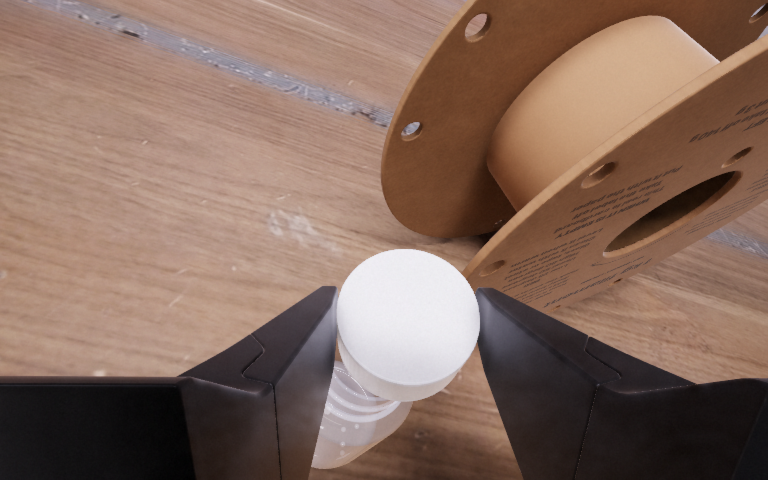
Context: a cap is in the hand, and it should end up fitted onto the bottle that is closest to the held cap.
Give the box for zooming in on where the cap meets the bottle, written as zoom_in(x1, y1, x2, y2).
zoom_in(310, 230, 540, 460)
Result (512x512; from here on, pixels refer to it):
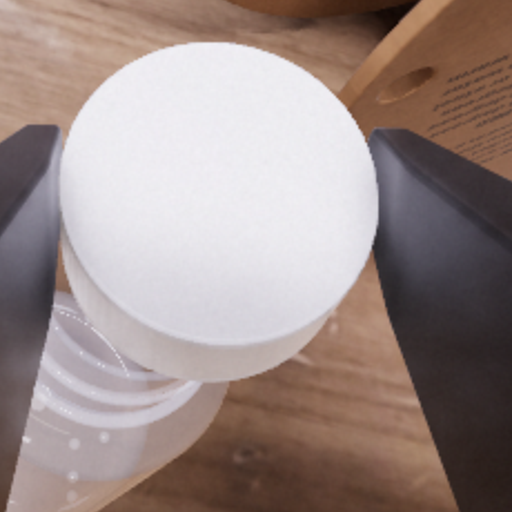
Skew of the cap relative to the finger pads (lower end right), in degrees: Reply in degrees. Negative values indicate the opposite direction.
-1
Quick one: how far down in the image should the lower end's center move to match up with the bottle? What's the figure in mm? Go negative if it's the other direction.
+1.3
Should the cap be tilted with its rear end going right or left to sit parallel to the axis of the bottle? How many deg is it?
14° right
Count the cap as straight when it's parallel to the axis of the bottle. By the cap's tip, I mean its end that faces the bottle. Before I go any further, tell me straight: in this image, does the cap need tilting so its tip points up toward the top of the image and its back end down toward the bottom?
No
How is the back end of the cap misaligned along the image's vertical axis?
Tilted down
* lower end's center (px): (204, 232)
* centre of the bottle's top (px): (143, 261)
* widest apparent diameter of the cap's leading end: 288 px
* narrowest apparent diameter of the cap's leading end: 273 px
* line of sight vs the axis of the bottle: 27°
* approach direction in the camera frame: [-0.29, 0.56, 0.77]
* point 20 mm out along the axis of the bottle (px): (191, 198)
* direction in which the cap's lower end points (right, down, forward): [-0.06, 0.52, 0.85]
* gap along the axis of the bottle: 8.5 mm
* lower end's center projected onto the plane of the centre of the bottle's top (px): (184, 256)
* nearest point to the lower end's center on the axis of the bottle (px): (162, 236)
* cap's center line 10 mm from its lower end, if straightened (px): (231, 199)
